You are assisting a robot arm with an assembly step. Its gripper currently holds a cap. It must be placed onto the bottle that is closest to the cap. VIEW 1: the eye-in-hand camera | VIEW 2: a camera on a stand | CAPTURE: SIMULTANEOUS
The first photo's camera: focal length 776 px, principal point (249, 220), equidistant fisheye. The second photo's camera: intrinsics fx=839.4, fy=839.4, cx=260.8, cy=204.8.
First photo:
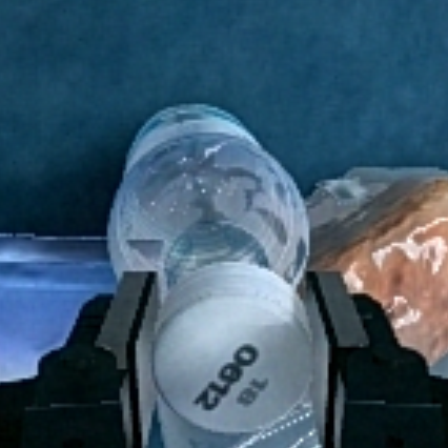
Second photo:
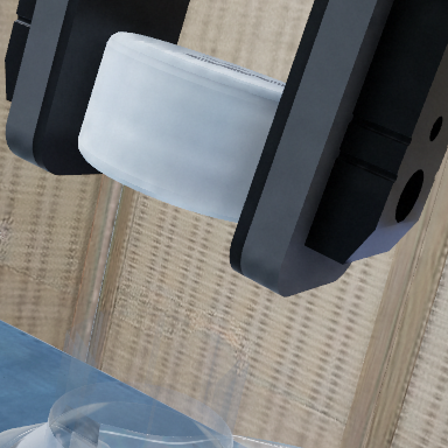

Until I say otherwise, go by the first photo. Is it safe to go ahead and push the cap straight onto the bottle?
Not yet. Swing the cap's rear end 6° right and 4° to the near side, pivoting on its leading end. Then push it straight on.
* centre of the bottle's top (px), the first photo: (221, 292)
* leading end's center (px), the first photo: (232, 329)
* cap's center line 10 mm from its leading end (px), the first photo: (232, 353)
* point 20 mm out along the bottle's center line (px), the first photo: (229, 324)
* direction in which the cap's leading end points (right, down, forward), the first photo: [-0.03, -0.33, 0.94]
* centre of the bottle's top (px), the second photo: (159, 346)
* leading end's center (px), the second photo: (189, 185)
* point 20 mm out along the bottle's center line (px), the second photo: (187, 207)
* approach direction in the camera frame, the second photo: [-0.21, 0.95, 0.23]
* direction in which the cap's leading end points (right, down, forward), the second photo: [-0.33, 0.92, 0.20]
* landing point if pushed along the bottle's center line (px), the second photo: (157, 346)
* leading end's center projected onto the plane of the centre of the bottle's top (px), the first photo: (222, 290)
